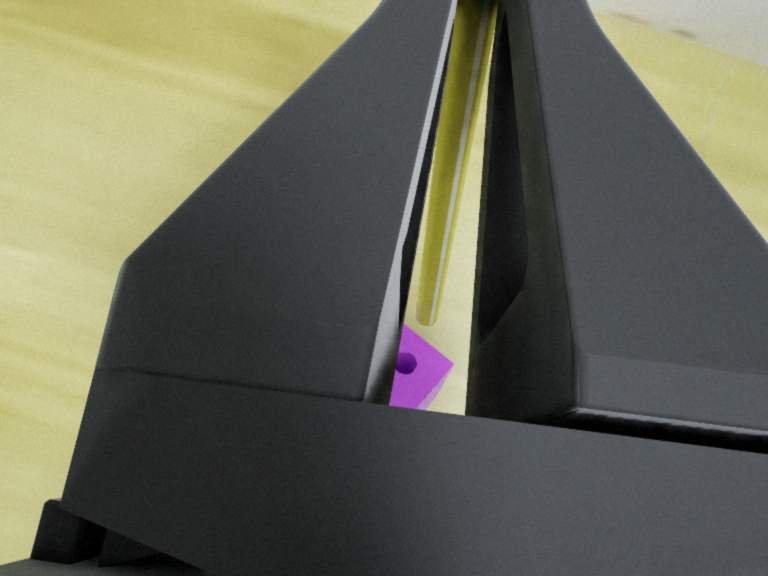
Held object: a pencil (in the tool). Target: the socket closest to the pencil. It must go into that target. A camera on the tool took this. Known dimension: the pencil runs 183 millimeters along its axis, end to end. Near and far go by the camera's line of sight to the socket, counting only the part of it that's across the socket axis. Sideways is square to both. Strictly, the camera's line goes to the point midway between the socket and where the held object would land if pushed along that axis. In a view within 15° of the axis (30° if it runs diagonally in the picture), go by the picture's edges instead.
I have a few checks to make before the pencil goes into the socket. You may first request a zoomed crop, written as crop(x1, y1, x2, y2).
crop(320, 250, 480, 410)
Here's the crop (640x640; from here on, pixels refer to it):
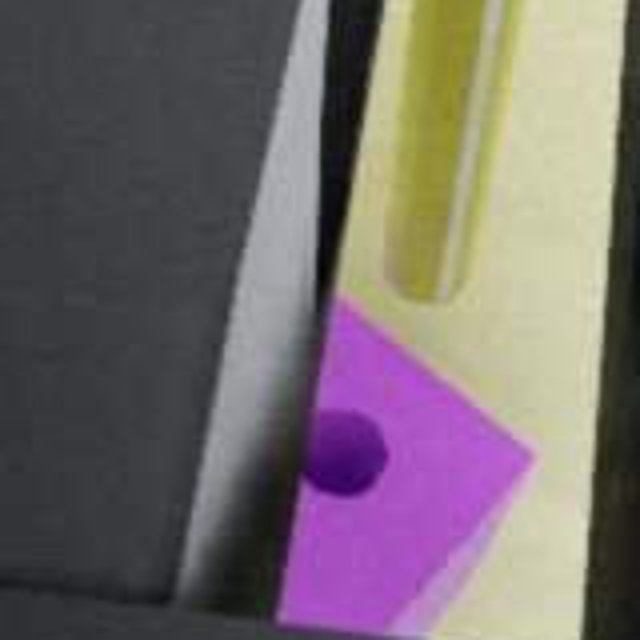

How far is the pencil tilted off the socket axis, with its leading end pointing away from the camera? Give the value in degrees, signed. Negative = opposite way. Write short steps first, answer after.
If it were straight, the pencil would be seen about 31° from end-on
It's seen about 27° from end-on
Its back end leans 31 - 27 = 4° closer to the camera, so its leading end points farther from the camera
So: 4

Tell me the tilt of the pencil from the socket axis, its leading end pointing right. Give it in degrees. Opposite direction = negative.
6

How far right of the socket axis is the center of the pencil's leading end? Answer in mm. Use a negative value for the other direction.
1.1

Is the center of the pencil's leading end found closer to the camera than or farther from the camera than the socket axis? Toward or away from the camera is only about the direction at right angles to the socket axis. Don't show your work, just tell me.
farther

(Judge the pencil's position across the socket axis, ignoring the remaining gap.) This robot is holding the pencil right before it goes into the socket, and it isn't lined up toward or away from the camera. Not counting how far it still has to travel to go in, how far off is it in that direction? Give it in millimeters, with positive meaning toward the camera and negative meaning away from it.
-5.1 mm

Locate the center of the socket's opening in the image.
[339, 451]

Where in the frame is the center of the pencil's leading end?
[428, 263]

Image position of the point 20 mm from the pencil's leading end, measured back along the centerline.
[446, 142]

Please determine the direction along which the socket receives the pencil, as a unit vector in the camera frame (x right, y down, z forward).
[-0.14, 0.52, 0.84]

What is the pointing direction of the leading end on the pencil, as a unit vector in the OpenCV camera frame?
[-0.01, 0.49, 0.87]

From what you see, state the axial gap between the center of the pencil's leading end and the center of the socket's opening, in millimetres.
27.3

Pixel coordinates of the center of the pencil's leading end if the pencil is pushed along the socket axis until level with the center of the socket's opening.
[369, 409]
